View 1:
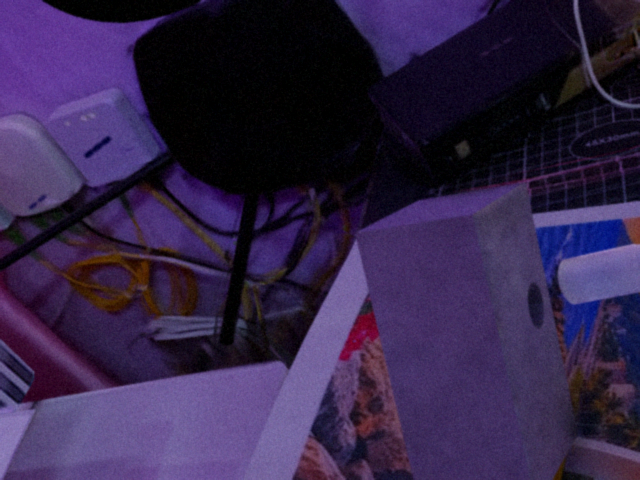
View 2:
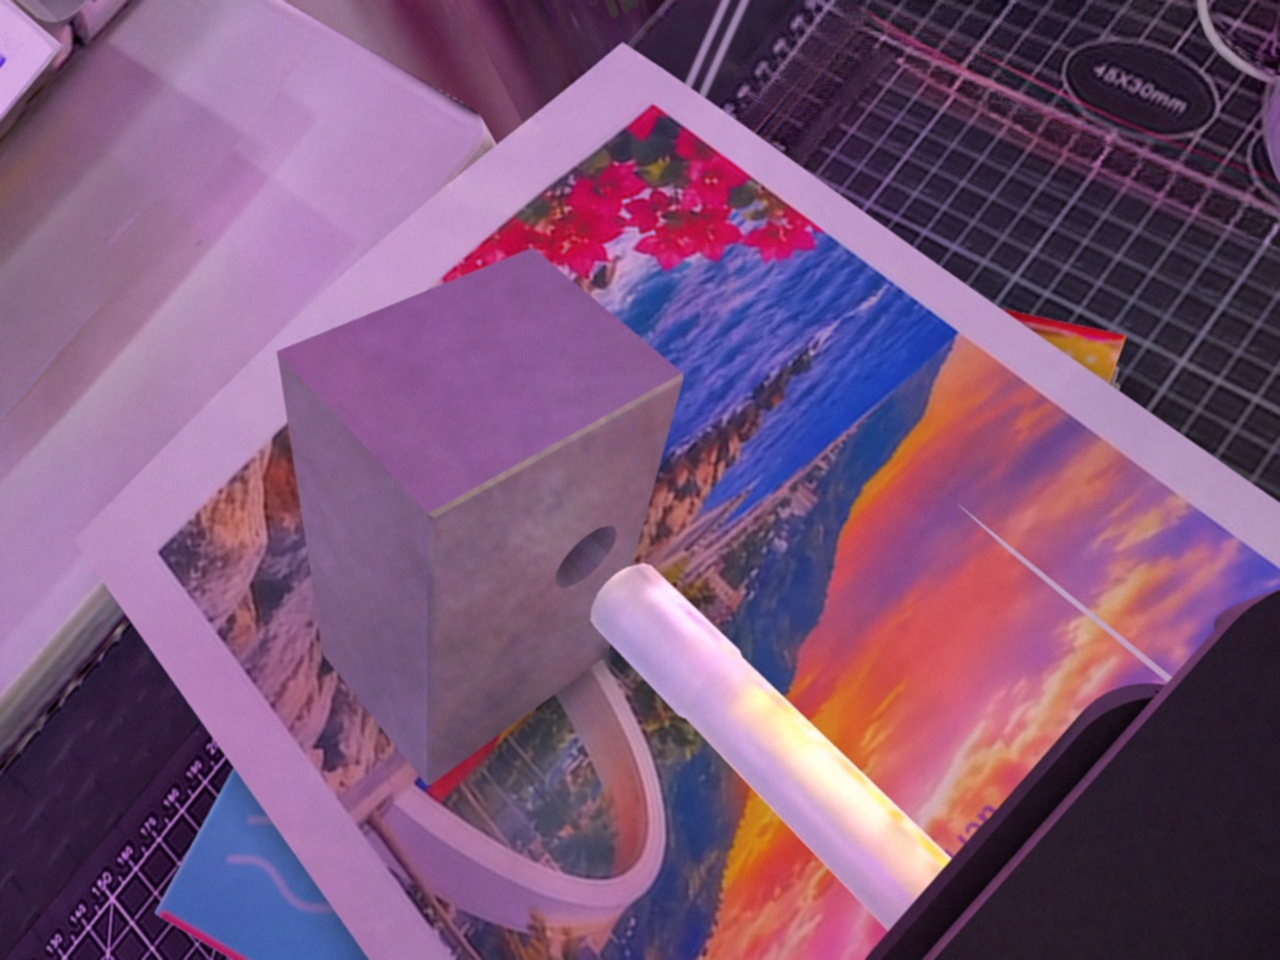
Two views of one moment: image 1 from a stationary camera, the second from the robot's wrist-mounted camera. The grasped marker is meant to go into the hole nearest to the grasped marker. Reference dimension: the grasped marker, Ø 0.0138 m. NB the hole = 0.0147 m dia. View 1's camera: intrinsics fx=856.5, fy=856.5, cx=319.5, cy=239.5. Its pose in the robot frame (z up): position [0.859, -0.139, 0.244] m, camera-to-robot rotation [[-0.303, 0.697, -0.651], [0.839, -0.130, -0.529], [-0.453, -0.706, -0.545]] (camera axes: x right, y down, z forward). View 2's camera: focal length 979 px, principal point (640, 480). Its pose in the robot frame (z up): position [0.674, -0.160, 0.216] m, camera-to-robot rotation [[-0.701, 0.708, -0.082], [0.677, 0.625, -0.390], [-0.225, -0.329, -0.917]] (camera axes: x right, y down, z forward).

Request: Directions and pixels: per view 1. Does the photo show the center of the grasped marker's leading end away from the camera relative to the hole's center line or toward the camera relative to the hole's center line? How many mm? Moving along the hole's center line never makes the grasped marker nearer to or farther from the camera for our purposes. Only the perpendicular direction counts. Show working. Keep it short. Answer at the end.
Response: View 1: leading end at (565, 282), hole at (536, 305)
View 2: leading end at (618, 591), hole at (586, 557)
Let g be the gap along the axis, d the offset away from view 1's camera, and s the offset downward in view 1
s ≈ -6.1 mm
In view 1 it looks 9.4 mm out along the axis: 0.95 g + 0.32 d = 9.4
In view 2 it looks 0.3 mm across the axis (down is positive): -0.7 d + 0.71 s = 0.3
Solving: g = 12.1 mm, d = -6.6 mm
Answer: Toward, 6.6 mm
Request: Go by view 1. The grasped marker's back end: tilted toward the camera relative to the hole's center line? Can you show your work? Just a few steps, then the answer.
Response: Leading end at (565, 282)
10 mm back along its center line: (597, 275)
If it were straight, that would be at (598, 279)
The difference has a component of 0.9 px toward the camera
At about 0.88 px/mm, that's 0.9 / 0.88 = 1.0 mm
Its back end leans asin(1.0 / 10) = 6° that way, so its leading end points away from the camera
Answer: Yes
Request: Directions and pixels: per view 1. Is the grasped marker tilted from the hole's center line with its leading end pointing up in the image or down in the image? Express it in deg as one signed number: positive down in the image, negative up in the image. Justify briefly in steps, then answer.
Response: Leading end at (565, 282)
10 mm back along its center line: (597, 275)
If it were straight, that would be at (598, 279)
The difference has a component of 3.4 px up in the image
At about 3.38 px/mm, that's 3.4 / 3.38 = 1.0 mm
Its back end leans asin(1.0 / 10) = 6° that way, so its leading end points down in the image
Answer: 6
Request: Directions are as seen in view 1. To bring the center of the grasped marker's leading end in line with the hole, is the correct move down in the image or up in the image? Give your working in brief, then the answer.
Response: Leading end at (565, 282), hole at (536, 305)
Gap along the axis ≈ 12.2 mm
Pushed straight in, it lands at (526, 286)
Its miss has a component of 19.5 px up in the image
Scale that way ≈ 3.2 px/mm
Offset = 19.5 / 3.2 = 6.1 mm
Answer: Down
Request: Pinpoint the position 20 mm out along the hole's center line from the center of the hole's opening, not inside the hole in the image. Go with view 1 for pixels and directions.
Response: (599, 299)
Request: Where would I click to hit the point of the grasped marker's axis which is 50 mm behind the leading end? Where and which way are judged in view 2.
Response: (840, 813)
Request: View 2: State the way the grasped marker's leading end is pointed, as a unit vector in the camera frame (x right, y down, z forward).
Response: [-0.64, -0.57, 0.52]
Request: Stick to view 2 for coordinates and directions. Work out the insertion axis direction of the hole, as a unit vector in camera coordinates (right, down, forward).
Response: [-0.68, -0.62, 0.39]
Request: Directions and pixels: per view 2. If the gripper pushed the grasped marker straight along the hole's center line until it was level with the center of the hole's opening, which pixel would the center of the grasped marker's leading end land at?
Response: (571, 544)
